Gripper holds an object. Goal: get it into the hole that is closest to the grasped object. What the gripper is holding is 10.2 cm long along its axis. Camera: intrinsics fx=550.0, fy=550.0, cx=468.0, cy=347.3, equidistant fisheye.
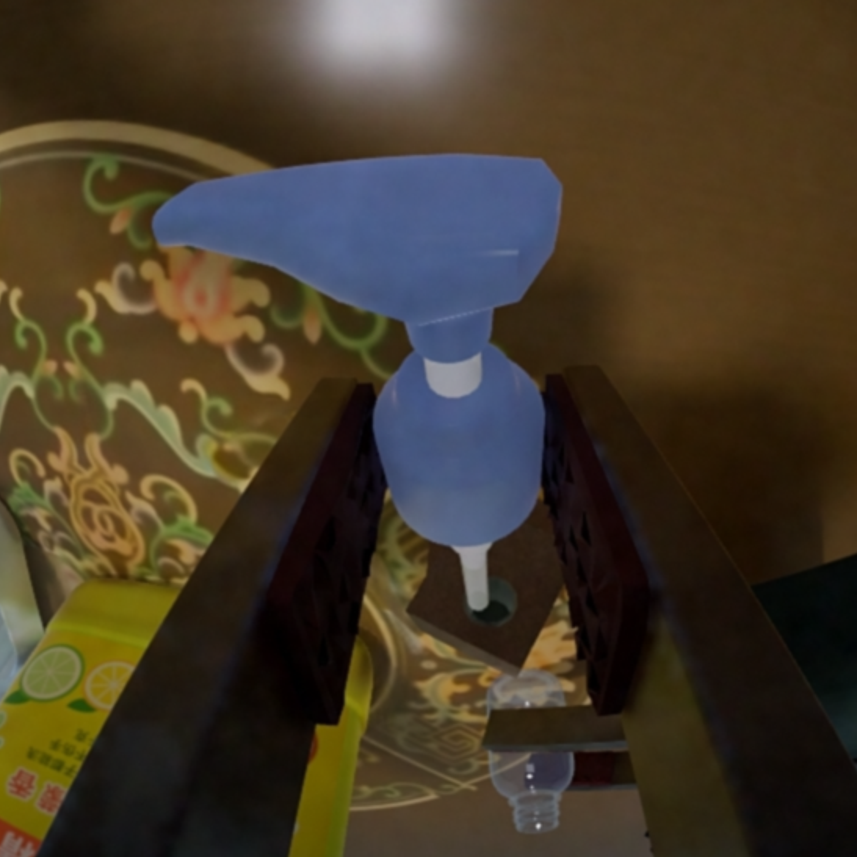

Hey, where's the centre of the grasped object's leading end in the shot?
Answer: (478, 600)
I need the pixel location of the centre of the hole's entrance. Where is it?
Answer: (490, 601)
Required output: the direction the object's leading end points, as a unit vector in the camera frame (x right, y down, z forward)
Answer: [0.05, 0.68, 0.73]
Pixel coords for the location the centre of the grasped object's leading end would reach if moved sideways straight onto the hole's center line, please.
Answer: (490, 600)
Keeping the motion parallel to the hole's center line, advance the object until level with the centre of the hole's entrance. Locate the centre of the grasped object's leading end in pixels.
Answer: (478, 601)
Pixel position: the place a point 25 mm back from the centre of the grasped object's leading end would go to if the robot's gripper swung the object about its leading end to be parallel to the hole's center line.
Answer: (474, 572)
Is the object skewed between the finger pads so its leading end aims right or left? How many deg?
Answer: 1 degree right
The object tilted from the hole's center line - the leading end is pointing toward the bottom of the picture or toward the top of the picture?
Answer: down
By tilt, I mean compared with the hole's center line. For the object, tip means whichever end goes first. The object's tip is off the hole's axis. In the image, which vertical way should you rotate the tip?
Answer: Up
